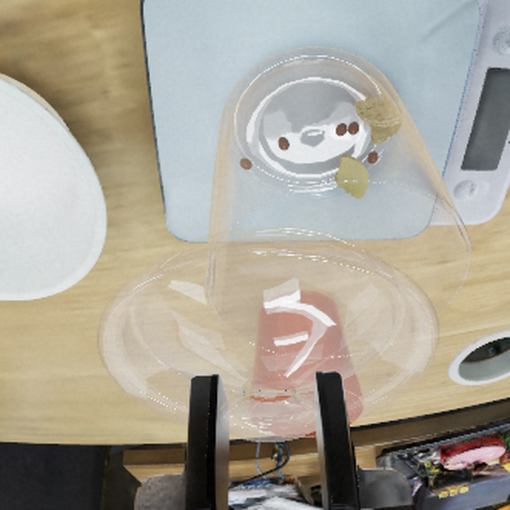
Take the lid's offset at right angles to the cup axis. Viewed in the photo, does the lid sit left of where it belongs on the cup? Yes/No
Yes

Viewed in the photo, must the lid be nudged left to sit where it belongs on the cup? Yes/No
No

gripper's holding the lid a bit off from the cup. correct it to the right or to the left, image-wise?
to the right

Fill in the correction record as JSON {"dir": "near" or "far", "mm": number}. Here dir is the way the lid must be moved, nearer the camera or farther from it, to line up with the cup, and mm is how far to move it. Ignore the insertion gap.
{"dir": "far", "mm": 10.5}
